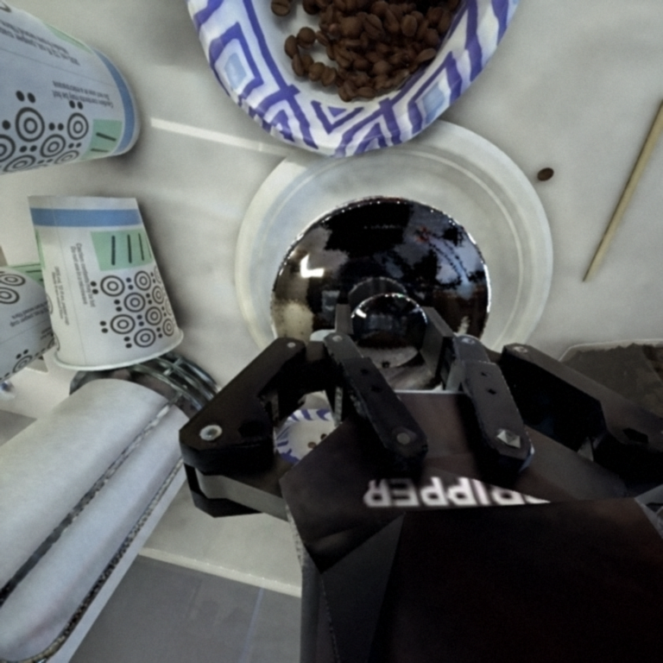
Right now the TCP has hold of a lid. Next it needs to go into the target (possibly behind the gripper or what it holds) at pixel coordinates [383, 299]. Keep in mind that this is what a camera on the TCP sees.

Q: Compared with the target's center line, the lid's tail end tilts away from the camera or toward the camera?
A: Toward

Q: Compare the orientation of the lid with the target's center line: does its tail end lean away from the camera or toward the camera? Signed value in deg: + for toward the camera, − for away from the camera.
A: +5.4

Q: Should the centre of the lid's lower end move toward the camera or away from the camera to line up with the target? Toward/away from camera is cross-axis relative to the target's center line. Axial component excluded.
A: Away

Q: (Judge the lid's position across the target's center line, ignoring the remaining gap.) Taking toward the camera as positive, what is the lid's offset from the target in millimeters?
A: 9.2 mm

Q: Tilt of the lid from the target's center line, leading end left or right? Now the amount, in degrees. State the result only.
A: Left, 9.2°

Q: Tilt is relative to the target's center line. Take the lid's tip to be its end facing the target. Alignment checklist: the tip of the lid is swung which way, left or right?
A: left
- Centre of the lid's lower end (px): (375, 307)
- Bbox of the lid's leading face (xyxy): [273, 196, 478, 391]
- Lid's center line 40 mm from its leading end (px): (386, 333)
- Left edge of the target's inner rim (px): (256, 299)
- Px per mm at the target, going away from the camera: 1.2
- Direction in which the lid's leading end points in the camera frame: [-0.01, -0.41, 0.91]
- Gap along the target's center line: 3.35 cm
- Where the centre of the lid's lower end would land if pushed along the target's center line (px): (376, 287)
